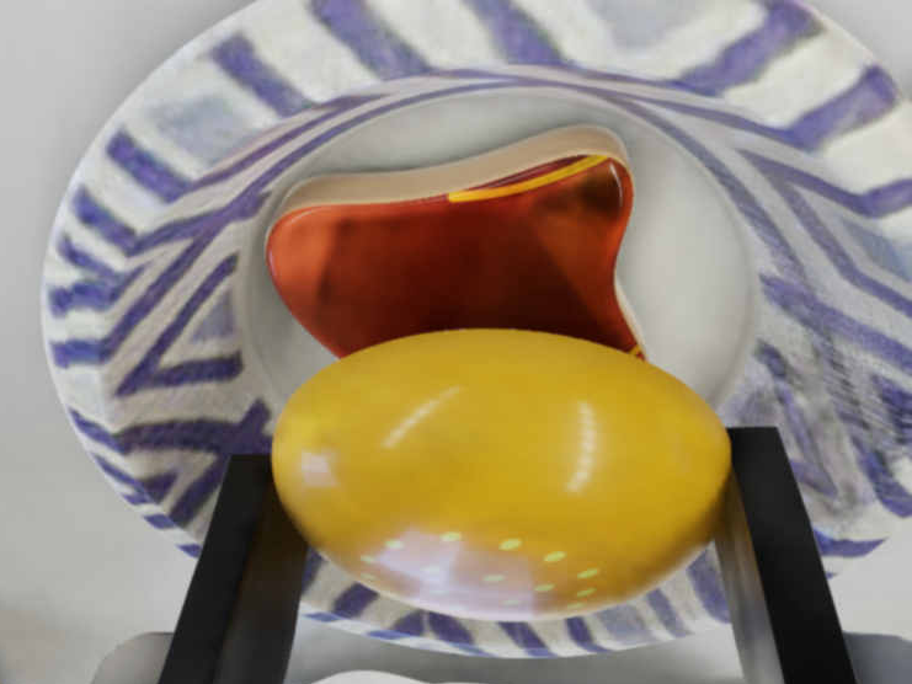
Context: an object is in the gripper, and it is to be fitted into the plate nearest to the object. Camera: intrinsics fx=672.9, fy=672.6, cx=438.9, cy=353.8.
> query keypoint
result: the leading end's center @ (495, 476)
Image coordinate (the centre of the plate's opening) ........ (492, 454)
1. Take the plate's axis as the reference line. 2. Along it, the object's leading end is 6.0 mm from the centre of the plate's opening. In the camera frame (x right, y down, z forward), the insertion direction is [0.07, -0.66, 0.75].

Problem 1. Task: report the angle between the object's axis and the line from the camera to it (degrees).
59
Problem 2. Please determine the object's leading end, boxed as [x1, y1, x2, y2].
[276, 323, 729, 570]
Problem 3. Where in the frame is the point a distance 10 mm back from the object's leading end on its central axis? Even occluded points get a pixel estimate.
(493, 533)
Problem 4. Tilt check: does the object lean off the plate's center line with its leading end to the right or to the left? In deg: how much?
1 deg right
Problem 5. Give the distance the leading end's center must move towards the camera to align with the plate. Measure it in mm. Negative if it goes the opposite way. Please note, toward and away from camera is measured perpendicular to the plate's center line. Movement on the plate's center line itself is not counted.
-1.4
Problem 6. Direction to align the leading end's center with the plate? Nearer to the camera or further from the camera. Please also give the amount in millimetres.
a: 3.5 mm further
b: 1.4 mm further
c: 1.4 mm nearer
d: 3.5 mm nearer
b
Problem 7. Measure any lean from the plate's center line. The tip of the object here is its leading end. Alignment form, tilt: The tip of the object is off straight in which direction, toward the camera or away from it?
The tip is off straight by 7° toward the camera.
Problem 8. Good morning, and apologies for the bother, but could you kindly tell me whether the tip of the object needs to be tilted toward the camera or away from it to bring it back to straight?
Away
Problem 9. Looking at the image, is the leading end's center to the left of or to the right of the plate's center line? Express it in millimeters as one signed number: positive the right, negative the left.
0.6
